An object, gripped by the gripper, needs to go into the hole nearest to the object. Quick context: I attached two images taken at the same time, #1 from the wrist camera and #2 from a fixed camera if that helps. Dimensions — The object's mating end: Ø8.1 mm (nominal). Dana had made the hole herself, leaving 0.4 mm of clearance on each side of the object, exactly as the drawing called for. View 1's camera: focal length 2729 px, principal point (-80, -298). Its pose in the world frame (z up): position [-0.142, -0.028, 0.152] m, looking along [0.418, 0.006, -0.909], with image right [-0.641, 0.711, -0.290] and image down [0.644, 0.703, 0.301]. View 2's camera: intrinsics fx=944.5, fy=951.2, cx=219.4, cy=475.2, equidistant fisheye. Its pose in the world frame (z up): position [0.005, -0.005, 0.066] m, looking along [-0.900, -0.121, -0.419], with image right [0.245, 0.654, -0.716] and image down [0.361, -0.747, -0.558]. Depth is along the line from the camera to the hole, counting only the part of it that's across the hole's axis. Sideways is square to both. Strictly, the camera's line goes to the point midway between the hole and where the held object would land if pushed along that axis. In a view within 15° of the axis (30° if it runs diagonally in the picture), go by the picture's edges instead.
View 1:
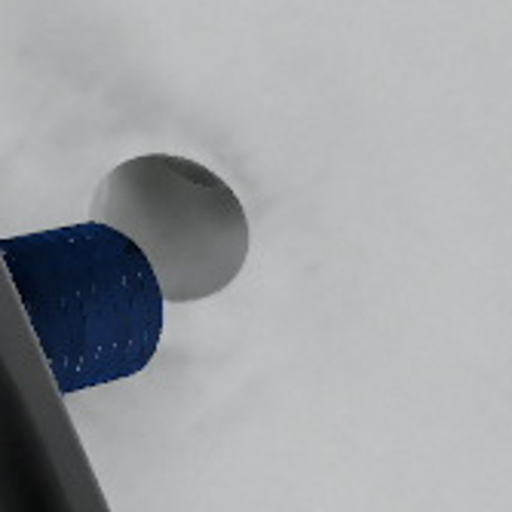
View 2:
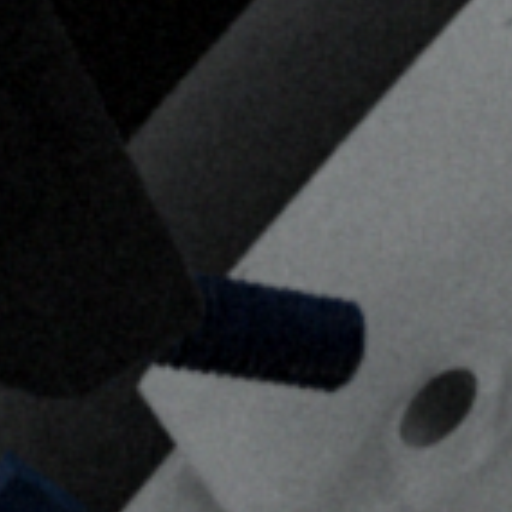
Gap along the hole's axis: 11 mm
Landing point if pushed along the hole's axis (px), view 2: (420, 421)
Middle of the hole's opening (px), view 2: (436, 407)
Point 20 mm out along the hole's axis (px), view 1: (81, 425)
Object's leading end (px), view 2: (342, 346)
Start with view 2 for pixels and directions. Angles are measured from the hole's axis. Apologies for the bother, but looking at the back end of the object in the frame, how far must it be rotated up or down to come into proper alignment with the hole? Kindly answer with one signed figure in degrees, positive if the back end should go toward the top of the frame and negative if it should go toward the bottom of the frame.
+28°
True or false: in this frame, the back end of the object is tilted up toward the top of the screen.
False
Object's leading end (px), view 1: (100, 300)
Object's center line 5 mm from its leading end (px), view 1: (40, 314)
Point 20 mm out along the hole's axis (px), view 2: (287, 263)
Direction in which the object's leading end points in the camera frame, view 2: [0.92, 0.09, 0.39]
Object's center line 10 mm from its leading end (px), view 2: (237, 329)
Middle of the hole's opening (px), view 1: (167, 229)
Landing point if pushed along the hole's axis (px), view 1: (146, 200)
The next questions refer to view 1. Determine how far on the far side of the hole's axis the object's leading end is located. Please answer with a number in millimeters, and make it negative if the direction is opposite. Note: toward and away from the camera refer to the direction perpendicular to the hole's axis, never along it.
-1
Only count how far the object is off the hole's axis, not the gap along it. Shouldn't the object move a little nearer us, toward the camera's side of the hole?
No
